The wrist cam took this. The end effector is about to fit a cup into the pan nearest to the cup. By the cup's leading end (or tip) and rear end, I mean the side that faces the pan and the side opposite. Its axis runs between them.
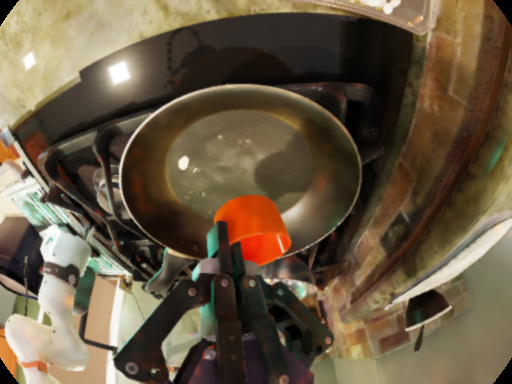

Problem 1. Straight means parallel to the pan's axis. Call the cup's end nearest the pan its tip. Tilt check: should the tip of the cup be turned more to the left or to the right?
right

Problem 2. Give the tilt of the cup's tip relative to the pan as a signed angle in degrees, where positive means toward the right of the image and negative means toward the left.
-9°

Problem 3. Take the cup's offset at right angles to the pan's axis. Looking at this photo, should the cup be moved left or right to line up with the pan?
It should be moved left.

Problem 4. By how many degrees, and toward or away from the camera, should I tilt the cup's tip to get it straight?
2 degrees, away from the camera.

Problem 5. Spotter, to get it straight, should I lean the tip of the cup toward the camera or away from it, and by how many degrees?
Away from the camera, 2°

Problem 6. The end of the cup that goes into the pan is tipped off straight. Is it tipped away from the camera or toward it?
toward
